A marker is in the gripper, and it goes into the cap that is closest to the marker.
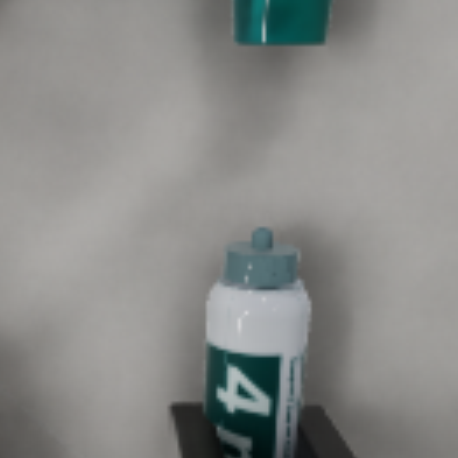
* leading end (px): (262,226)
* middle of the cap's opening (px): (279,44)
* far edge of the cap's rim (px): (279,43)
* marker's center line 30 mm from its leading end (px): (252,393)
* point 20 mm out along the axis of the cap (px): (271,168)
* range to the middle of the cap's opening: 15.5 cm
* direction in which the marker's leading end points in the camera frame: [0.01, -0.96, -0.27]
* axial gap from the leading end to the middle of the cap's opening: 30 mm
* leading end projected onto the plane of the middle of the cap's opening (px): (273,44)
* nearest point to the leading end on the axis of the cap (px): (268,224)
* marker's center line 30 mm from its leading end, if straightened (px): (253,392)
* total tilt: 1 degree
